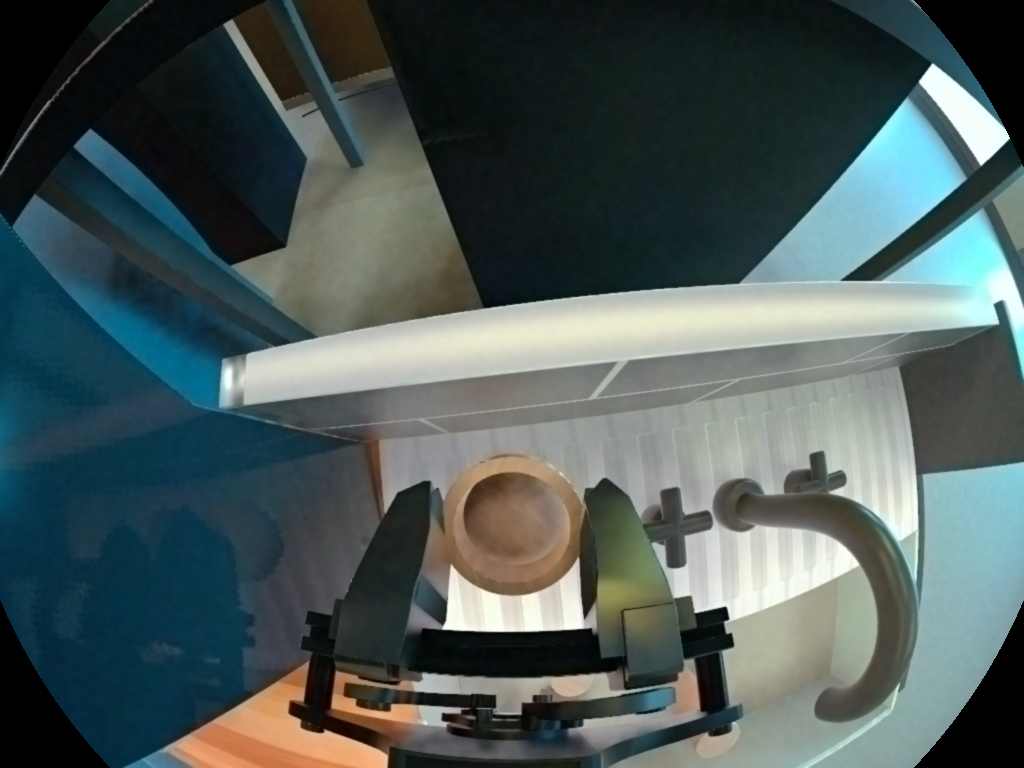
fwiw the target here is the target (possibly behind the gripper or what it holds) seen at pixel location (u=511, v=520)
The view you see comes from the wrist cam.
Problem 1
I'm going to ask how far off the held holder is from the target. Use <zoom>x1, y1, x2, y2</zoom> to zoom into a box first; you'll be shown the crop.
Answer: <zoom>410, 430, 610, 630</zoom>
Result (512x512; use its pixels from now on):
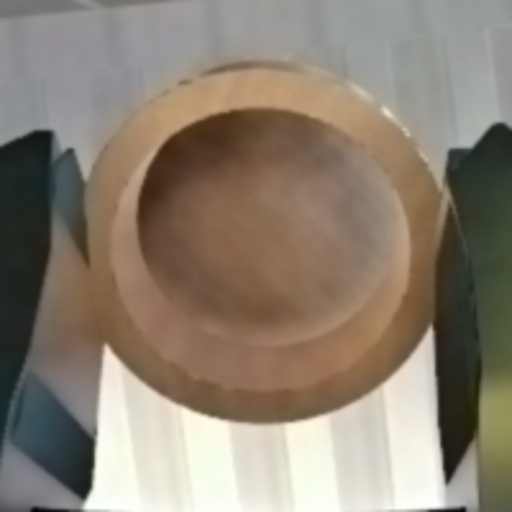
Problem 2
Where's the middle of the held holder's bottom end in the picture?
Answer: (266, 223)
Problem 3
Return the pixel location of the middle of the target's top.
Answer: (259, 230)
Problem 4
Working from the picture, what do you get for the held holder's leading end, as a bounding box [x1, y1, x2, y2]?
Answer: [102, 59, 433, 376]
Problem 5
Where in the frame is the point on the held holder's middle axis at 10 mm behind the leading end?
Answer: (262, 243)
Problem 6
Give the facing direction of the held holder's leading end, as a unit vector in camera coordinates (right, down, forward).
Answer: [0.05, 0.12, 0.99]
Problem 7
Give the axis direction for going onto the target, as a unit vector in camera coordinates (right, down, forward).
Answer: [0.04, 0.22, 0.97]
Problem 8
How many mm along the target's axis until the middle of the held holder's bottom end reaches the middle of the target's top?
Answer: Can't tell exactly when looking along the axis: about 0 to 13 mm. A side view would help.
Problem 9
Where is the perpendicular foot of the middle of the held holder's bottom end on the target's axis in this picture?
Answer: (258, 235)
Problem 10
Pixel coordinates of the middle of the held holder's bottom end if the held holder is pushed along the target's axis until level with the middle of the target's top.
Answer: (268, 219)
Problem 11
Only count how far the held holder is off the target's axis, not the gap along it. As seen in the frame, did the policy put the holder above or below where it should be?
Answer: Above
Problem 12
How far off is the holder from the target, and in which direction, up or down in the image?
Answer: 1 mm up
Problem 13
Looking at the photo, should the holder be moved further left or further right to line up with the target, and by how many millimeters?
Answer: Further left, 1 mm
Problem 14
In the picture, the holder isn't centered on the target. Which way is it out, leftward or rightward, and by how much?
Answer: Rightward, 1 mm
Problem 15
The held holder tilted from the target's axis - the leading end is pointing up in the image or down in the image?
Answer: Up
